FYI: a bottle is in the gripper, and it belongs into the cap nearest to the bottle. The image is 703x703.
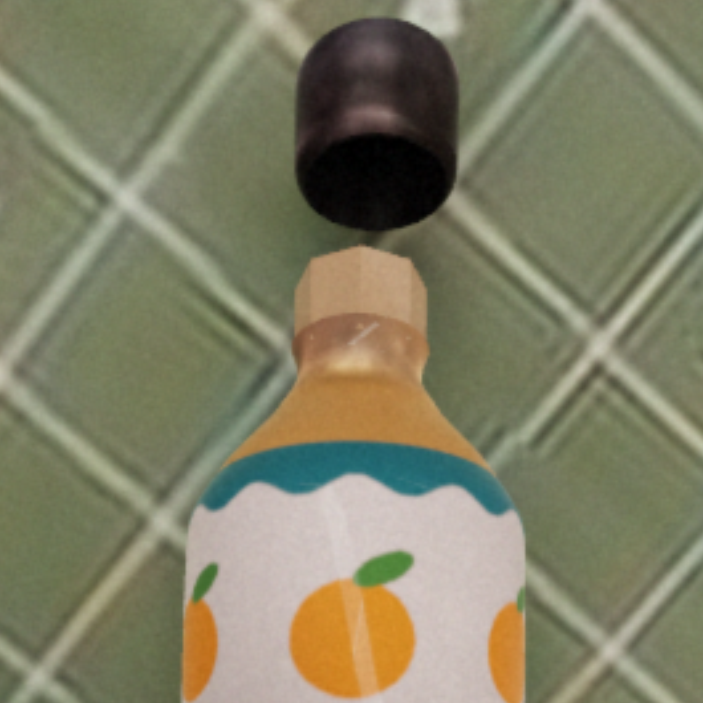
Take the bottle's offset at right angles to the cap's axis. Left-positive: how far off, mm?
2.4 mm

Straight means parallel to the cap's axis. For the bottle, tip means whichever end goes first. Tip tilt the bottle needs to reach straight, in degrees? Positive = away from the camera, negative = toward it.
-5°

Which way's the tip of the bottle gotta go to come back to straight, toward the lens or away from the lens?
Toward
